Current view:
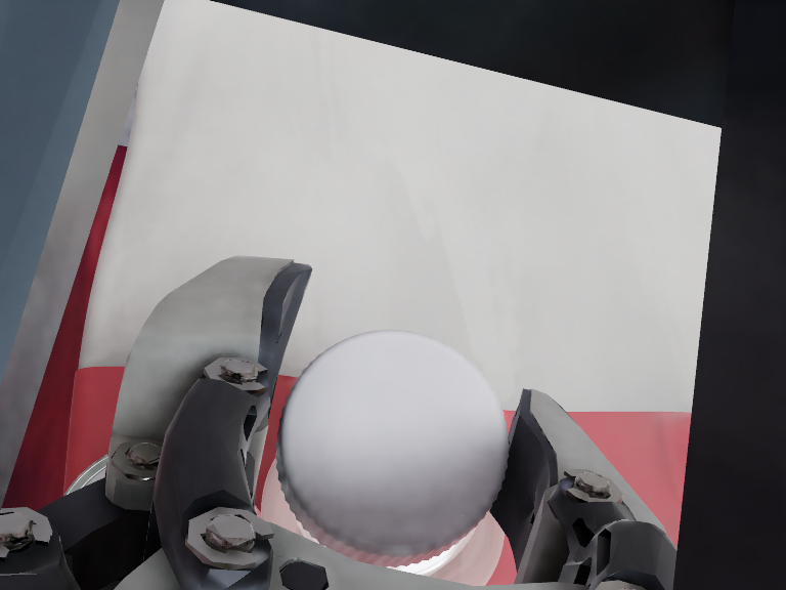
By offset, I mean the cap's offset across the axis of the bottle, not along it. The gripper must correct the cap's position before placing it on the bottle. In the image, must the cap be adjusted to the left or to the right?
To the right

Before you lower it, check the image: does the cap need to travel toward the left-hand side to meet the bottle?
No

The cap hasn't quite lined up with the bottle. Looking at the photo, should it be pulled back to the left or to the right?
It should be pulled back to the right.

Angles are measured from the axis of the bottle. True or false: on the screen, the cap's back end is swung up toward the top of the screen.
True

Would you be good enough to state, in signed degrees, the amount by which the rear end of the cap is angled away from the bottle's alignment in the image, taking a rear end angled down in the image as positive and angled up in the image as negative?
-2°

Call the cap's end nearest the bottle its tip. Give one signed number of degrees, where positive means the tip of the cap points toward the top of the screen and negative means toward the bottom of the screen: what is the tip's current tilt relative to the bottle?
-2

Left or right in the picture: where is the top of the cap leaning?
Right
